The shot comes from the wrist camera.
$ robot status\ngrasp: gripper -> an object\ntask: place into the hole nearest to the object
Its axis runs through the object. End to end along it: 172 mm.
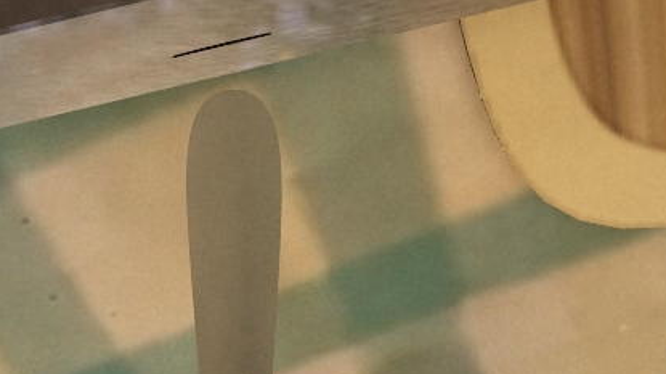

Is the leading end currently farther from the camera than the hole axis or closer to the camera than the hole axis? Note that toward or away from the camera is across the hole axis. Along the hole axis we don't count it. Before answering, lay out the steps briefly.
Leading end at [233, 89], hole at [221, 44]
Gap along the axis ≈ 7.7 mm
Pushed straight in, it lands at [221, 41]
Its miss has a component of 3.5 px closer to the camera
Scale that way ≈ 1.34 px/mm
Offset = 3.5 / 1.34 = 2.6 mm
Answer: Closer
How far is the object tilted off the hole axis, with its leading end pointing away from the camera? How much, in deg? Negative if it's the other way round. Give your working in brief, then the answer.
If it were straight, the object would be seen about 81° from end-on
It's seen about 87° from end-on
Its back end leans 87 - 81 = 6° farther from the camera, so its leading end points closer to the camera
Answer: -6
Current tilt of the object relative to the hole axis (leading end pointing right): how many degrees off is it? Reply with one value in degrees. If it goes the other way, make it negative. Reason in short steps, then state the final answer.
Leading end at [233, 89]
30 mm back along its center line: [235, 277]
If it were straight, that would be at [275, 274]
The difference has a component of 40.6 px left
At about 6.11 px/mm, that's 40.6 / 6.11 = 6.6 mm
Its back end leans asin(6.6 / 30) = 13° that way, so its leading end points right
Answer: 13
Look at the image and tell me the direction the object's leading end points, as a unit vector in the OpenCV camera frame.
[-0.01, -0.98, -0.21]
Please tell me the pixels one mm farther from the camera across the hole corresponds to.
1.3
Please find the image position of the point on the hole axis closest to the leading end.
[232, 92]
